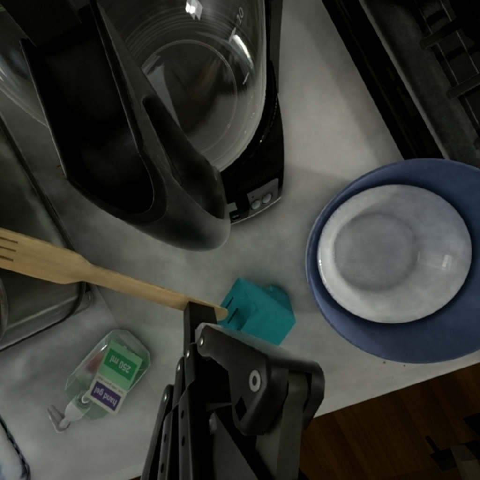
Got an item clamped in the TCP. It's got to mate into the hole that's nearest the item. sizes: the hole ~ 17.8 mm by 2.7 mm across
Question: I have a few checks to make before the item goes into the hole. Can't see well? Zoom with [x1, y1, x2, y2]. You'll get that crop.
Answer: [150, 270, 250, 370]
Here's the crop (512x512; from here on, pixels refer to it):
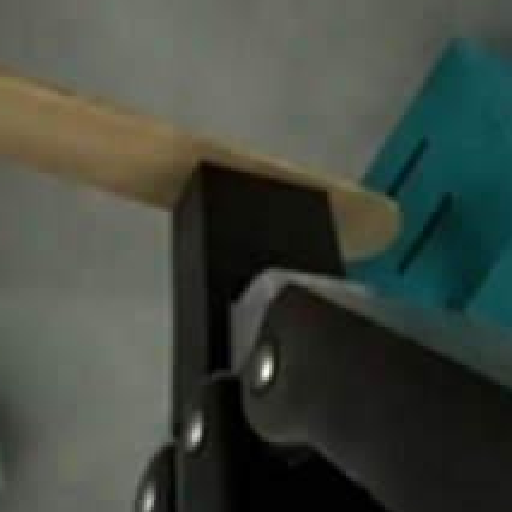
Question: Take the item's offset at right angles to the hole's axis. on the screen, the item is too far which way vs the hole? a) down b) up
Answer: a
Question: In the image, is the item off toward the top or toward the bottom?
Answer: Bottom
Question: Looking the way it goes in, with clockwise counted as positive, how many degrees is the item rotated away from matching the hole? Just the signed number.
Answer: +15
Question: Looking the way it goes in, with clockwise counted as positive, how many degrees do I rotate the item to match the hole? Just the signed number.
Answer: -15
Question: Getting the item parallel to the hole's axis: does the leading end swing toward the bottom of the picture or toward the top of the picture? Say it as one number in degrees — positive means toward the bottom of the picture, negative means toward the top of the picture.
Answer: -1
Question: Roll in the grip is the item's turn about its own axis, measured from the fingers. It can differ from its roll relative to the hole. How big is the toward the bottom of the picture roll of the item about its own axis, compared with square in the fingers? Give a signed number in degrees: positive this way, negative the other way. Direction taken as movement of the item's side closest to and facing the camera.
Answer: 8
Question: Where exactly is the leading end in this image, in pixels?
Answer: (391,239)
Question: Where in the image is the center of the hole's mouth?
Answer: (424,235)
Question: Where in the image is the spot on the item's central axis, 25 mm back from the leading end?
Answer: (265,200)
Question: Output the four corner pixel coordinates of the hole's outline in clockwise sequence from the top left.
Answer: (448,190), (452,200), (400,280), (396,269)
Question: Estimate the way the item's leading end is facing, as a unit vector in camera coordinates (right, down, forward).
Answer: [0.78, 0.43, 0.45]
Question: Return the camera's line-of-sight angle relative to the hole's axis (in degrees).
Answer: 58°
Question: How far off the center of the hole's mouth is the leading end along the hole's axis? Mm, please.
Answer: 6.0 mm
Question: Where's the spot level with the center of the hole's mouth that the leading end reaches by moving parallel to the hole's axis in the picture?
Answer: (420,247)
